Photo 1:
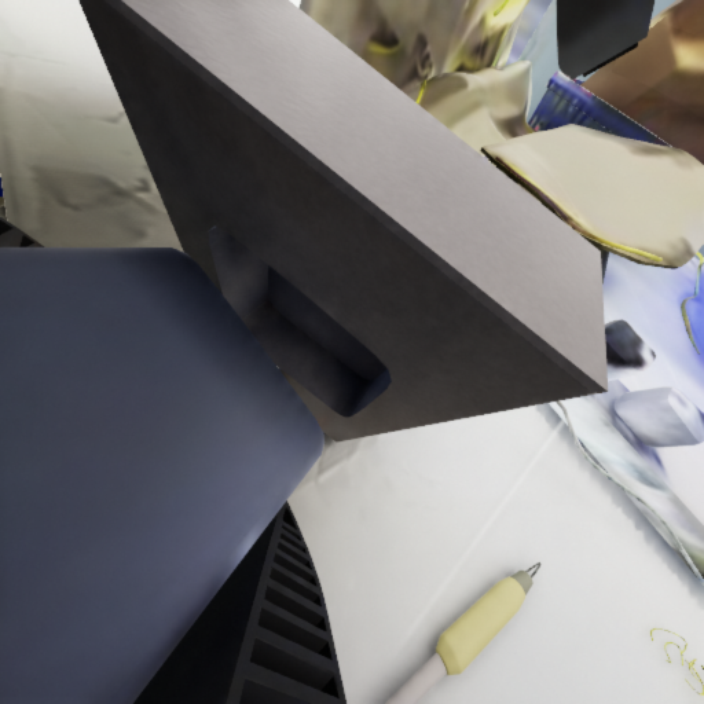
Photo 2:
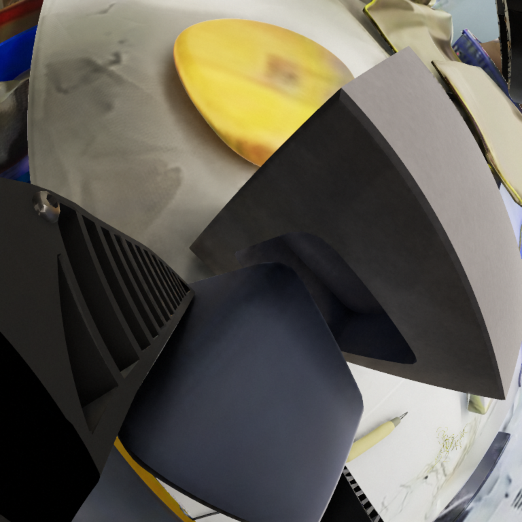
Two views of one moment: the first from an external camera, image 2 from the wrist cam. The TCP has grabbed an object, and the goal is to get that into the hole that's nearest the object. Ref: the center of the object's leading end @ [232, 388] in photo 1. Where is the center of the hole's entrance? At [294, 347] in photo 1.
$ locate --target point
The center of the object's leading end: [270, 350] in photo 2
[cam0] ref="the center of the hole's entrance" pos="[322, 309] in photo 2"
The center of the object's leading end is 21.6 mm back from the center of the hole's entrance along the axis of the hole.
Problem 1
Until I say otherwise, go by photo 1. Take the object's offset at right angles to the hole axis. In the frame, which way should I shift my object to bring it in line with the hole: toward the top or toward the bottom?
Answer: bottom

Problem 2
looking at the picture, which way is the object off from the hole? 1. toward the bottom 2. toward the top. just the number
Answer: 2

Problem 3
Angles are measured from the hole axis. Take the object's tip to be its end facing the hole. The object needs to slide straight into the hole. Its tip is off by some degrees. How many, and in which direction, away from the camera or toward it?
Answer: 19.9 degrees, away from the camera.

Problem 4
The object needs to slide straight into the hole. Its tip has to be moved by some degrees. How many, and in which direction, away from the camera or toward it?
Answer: 19.9 degrees, toward the camera.

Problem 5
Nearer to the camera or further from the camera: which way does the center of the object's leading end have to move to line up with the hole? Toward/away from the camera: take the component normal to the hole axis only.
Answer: nearer

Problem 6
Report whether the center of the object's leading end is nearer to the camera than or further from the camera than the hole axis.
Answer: further

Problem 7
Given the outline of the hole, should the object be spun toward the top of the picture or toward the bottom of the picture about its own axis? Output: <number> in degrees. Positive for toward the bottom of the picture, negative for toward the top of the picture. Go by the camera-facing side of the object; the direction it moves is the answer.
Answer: -8.4

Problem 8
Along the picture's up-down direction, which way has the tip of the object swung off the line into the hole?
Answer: Downward

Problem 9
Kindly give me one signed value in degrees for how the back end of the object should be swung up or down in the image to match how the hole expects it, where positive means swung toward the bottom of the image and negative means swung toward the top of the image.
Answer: +13.0°

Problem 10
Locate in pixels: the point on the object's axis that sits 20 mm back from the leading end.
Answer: [154, 431]

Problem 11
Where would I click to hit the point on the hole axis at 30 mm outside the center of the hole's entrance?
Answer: [220, 420]

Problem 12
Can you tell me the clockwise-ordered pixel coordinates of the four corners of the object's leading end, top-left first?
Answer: [181, 235], [349, 445], [262, 479], [159, 351]

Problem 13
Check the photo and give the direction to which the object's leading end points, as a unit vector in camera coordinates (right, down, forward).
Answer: [0.48, -0.38, 0.79]

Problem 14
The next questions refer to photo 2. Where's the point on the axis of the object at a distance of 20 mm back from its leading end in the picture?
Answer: [236, 398]

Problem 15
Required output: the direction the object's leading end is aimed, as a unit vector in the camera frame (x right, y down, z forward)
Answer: [0.51, -0.53, 0.68]

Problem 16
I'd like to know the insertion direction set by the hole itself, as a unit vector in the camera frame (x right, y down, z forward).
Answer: [0.61, -0.72, 0.34]

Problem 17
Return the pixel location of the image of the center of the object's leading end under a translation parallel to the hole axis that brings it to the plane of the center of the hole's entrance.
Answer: [308, 299]

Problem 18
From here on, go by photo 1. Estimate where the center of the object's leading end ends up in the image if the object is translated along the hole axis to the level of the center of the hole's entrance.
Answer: [281, 341]
